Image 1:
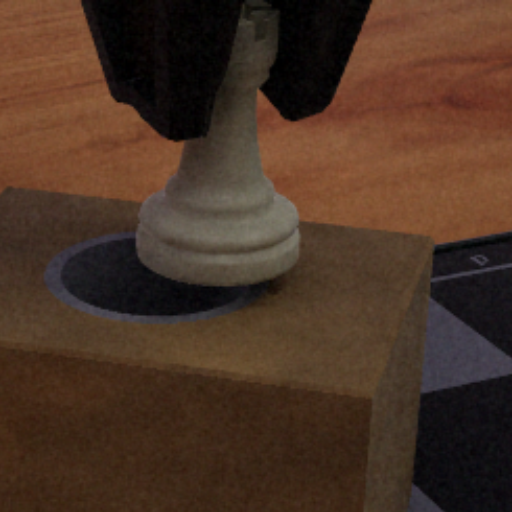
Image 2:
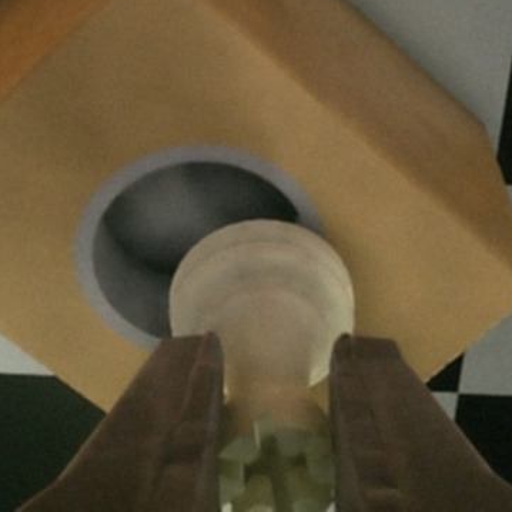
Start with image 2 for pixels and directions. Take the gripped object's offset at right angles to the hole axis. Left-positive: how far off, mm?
-5.8 mm

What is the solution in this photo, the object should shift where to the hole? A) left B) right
A

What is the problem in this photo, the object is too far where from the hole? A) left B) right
B

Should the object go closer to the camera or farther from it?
Closer

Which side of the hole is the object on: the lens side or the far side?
the far side
